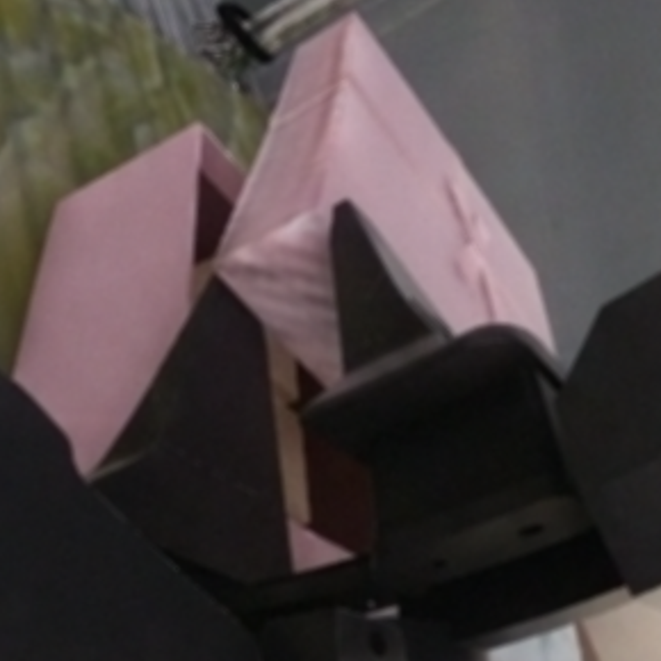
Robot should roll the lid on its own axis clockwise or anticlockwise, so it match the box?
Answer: anticlockwise
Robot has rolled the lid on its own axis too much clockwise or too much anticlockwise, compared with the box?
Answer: clockwise
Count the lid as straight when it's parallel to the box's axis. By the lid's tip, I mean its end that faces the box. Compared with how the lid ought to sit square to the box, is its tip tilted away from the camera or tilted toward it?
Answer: Away from the camera
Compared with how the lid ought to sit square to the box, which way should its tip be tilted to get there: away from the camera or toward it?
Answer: Toward it
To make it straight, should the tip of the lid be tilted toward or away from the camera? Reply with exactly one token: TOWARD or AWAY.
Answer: TOWARD
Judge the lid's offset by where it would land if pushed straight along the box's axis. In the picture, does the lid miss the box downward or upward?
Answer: It misses upward in the picture.
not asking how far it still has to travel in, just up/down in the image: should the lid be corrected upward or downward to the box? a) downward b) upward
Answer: a
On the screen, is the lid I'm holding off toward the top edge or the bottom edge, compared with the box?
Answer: top
